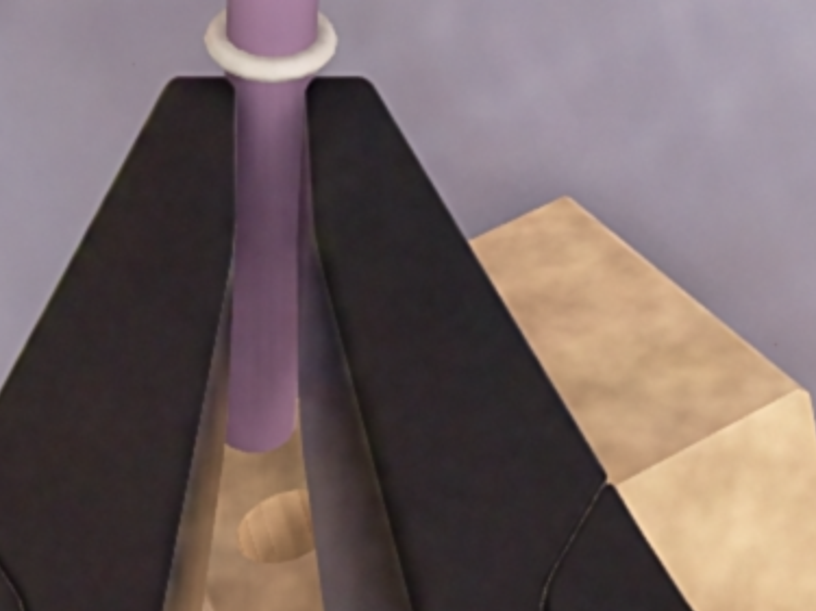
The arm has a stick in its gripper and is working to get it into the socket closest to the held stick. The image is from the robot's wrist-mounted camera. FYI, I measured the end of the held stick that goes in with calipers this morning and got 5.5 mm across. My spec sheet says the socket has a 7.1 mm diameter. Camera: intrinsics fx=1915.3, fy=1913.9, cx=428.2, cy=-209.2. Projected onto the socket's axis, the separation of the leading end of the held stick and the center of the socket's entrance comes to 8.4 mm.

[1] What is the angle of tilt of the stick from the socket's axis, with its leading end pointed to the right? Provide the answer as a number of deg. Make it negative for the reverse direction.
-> -14
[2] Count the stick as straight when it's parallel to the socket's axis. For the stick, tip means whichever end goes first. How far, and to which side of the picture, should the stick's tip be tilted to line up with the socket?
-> 14° to the right
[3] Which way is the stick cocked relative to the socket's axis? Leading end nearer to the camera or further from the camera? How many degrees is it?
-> Further, 12°
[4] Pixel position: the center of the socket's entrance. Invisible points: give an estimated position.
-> (286, 525)
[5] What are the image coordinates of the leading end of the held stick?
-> (254, 431)
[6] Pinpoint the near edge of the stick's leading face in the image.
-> (261, 461)
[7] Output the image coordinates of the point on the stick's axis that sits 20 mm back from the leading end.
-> (264, 196)
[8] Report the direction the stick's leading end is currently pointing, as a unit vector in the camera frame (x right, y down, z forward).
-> [-0.07, 0.89, 0.44]
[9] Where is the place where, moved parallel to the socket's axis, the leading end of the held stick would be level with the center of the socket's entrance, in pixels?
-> (284, 528)
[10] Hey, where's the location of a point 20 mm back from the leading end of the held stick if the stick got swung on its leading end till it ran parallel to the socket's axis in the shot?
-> (177, 180)
